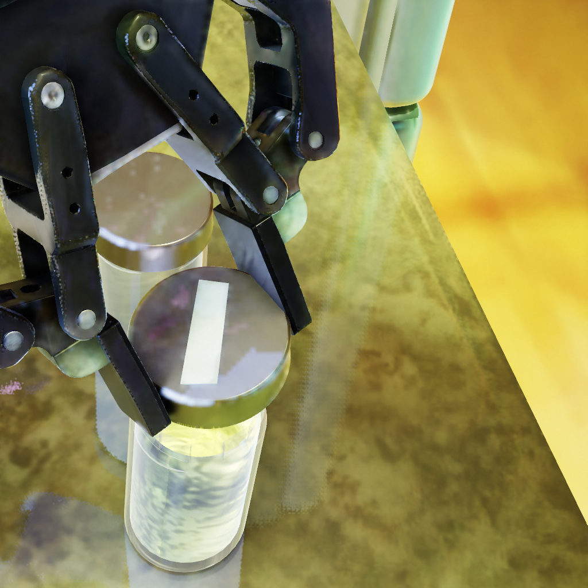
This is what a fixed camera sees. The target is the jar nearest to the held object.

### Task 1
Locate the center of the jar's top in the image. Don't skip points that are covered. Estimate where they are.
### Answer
(201, 391)
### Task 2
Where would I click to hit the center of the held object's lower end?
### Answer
(209, 357)
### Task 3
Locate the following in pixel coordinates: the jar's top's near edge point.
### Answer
(196, 448)
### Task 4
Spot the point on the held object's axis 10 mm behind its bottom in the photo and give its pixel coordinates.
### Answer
(208, 338)
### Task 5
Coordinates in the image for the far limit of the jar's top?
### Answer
(205, 338)
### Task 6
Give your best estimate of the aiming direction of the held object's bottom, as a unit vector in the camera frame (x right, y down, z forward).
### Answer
[-0.02, 0.56, 0.83]
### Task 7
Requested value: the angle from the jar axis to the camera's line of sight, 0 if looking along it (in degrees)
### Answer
33
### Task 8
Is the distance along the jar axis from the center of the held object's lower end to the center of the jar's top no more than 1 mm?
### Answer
No
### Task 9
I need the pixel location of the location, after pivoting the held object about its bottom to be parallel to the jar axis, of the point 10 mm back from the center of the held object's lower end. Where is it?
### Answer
(211, 336)
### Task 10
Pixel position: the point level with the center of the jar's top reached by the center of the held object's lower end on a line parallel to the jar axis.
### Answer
(205, 409)
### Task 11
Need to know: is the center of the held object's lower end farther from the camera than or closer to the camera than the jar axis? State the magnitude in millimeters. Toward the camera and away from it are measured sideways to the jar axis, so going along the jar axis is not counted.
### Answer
6.3 mm closer
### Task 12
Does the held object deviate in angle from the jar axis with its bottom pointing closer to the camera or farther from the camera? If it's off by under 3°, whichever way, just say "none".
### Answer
Farther
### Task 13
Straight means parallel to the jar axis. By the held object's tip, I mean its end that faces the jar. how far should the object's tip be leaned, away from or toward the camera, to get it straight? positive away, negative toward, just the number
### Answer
-4°
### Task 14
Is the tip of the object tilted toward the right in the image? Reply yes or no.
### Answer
yes
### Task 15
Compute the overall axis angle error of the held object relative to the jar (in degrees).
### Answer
6
